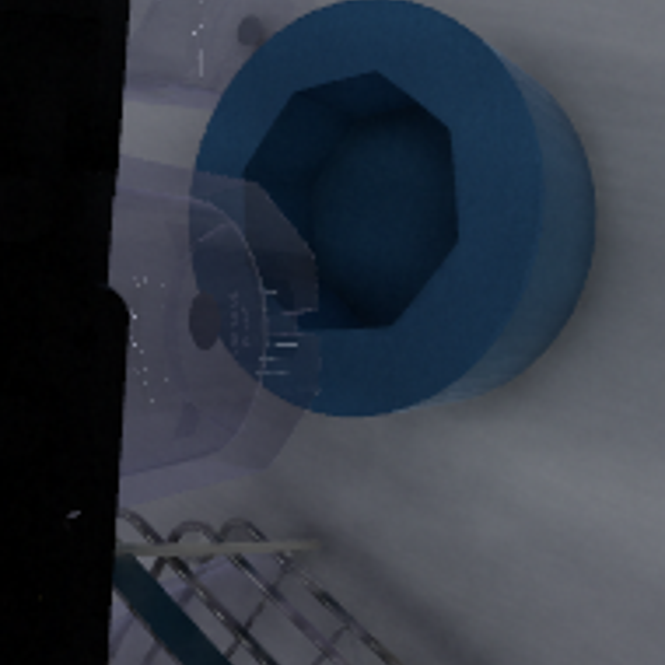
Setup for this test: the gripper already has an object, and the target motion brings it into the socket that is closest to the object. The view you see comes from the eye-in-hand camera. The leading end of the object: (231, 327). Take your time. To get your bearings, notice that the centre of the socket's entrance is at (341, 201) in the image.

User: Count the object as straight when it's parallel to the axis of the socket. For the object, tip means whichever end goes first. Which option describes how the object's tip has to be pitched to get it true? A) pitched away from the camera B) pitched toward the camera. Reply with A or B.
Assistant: A

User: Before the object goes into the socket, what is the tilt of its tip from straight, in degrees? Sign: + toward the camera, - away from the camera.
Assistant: +14.9°

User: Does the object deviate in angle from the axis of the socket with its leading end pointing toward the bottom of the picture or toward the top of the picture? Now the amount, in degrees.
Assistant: Up, 4.1°
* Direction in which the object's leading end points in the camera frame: [0.89, 0.00, 0.46]
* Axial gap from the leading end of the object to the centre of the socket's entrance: 58.7 mm

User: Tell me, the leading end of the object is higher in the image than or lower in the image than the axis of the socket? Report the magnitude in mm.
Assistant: Lower, 34.8 mm
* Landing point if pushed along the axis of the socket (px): (367, 329)

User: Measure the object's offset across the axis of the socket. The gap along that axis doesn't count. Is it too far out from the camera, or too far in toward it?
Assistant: Too far in toward the camera, 14.1 mm.

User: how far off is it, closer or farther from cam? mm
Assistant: closer, 14.1 mm
